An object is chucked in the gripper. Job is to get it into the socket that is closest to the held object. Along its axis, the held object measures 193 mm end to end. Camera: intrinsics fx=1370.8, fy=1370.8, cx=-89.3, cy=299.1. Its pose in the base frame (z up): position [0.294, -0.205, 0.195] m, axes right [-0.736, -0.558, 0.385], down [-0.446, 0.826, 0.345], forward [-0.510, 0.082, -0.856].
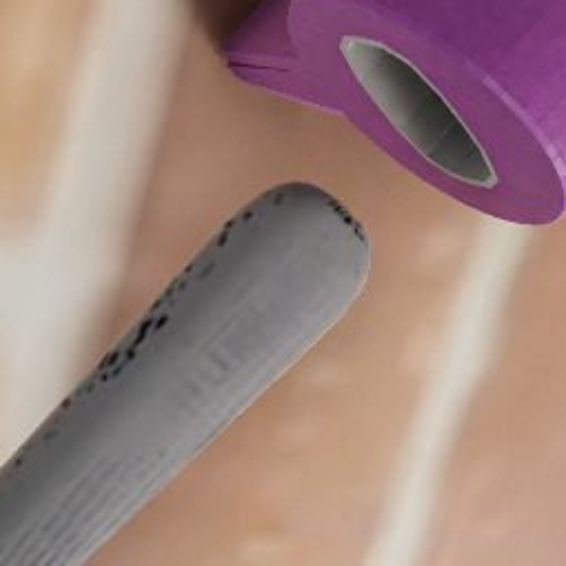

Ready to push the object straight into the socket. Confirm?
Not yet. Swing the object's back end 2° right and 7° to the near side, pivoting on its leading end. Then slide it straight in.
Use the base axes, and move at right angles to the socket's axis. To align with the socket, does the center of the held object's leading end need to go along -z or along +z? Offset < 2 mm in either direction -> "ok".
ok
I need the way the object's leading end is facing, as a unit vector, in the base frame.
[-0.11, -0.99, 0.12]
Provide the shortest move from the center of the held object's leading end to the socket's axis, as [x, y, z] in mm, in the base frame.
[0.6, -0.1, -0.4]
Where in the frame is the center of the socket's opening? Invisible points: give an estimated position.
(418,113)
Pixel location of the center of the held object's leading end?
(342,209)
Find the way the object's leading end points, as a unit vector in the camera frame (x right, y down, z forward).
[0.68, -0.72, -0.12]
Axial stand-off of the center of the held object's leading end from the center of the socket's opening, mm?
11 mm
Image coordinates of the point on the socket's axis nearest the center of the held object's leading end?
(336,203)
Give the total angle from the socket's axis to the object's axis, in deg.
7
